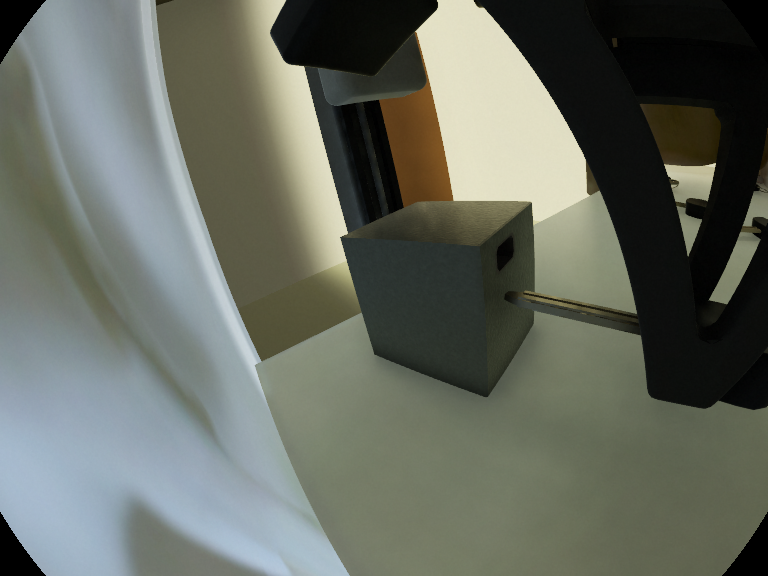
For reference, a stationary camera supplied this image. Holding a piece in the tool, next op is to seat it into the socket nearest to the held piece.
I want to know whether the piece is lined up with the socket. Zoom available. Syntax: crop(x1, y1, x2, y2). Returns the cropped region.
crop(440, 210, 660, 430)
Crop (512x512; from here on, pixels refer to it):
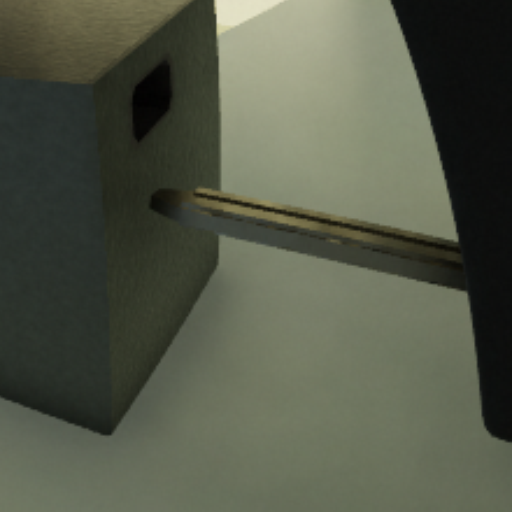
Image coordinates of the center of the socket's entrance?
[152, 98]
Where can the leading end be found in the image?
[154, 198]
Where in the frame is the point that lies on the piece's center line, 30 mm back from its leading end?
[423, 257]
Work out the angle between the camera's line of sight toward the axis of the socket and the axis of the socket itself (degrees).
69°
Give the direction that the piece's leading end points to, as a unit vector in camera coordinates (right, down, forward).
[-0.73, -0.18, 0.66]
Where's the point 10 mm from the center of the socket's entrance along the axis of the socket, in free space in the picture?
[238, 108]
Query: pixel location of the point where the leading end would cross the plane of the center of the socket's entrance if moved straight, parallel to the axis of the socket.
[140, 196]
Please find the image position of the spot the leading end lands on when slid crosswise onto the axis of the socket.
[167, 100]
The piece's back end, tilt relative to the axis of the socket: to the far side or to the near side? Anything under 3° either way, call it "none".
none
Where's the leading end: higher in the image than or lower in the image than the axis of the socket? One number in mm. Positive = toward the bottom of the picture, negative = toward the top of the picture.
11
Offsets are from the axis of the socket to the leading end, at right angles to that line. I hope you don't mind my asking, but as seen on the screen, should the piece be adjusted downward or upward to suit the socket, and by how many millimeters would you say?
Upward, 11 mm
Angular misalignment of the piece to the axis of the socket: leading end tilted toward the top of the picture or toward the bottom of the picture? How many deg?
up, 2°
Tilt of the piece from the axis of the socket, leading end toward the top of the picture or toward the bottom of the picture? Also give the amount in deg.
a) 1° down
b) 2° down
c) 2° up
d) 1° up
c
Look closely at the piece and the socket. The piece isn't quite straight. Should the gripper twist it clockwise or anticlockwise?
anticlockwise
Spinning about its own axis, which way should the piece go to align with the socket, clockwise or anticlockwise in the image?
It should go anticlockwise.
